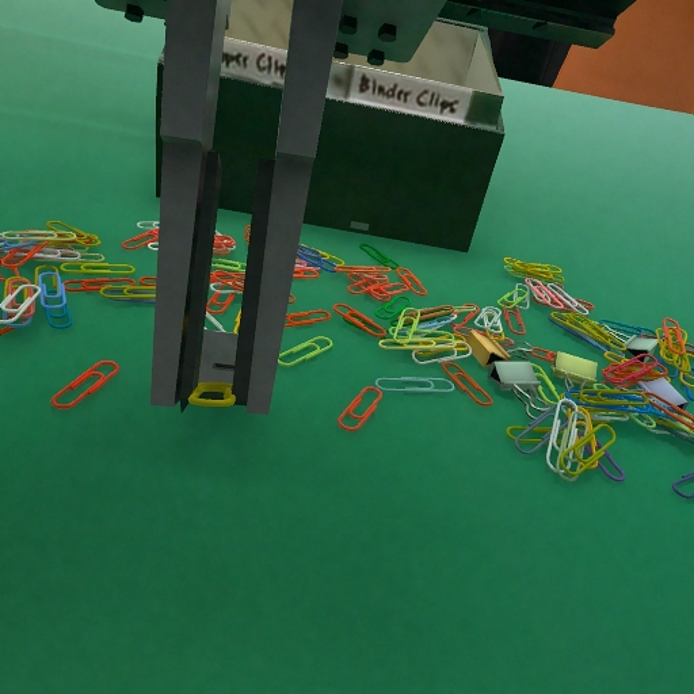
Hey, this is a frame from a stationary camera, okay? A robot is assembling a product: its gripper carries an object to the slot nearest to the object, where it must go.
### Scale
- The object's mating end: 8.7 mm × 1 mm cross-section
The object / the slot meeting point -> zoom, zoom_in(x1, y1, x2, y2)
zoom_in(150, 300, 290, 440)
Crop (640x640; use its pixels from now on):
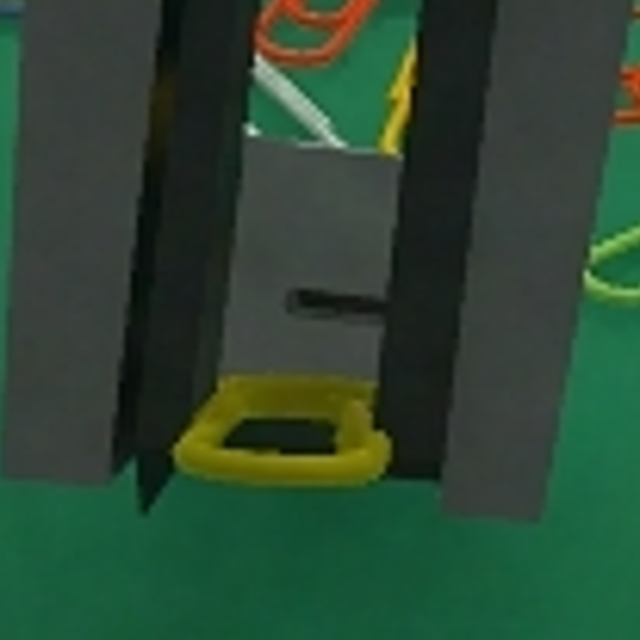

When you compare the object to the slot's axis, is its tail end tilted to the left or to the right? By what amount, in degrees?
0°

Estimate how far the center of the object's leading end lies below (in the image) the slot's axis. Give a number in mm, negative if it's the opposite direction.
+1.9

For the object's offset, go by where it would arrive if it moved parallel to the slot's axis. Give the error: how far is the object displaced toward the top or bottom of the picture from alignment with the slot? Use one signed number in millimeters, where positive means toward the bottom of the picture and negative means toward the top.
+1.9 mm

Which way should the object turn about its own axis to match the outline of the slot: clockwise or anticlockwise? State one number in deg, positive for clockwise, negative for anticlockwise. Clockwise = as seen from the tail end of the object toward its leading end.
+3

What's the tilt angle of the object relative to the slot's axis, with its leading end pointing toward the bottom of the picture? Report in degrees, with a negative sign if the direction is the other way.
-1

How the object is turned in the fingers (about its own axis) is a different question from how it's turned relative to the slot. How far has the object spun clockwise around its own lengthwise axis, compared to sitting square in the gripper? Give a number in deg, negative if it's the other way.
-2

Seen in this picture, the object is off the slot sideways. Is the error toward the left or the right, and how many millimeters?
Toward the left, 0.8 mm

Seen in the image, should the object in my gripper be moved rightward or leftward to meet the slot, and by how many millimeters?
Rightward, 0.8 mm
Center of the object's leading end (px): (313, 386)
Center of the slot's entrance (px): (361, 310)
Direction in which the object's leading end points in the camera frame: [-0.14, -0.03, 0.99]

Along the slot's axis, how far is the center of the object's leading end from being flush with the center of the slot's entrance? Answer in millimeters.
Hard to tell from nearly end-on: roughly 21 to 40 mm. A side view would settle it.
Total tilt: 1°
